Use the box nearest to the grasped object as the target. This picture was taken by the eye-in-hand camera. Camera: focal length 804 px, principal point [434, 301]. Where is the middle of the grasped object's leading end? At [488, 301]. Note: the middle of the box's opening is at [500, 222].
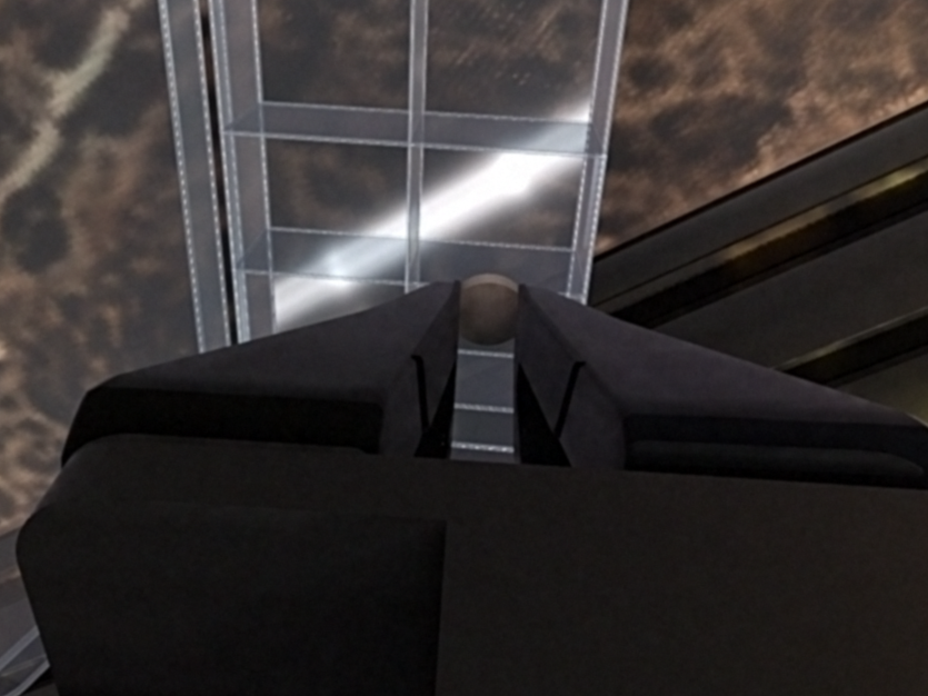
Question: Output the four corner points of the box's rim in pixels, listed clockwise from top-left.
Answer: [411, 146], [600, 158], [582, 293], [408, 281]

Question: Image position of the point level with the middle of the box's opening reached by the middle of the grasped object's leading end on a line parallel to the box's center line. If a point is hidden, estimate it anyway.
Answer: [490, 271]

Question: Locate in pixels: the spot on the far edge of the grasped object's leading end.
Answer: [485, 332]

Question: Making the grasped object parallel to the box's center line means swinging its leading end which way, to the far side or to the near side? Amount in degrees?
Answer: far side, 7°

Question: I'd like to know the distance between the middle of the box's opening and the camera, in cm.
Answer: 13.4 cm

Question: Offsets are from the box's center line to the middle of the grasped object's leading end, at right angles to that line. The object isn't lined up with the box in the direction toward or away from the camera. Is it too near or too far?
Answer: Too far

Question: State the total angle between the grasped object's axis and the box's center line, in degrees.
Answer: 8°
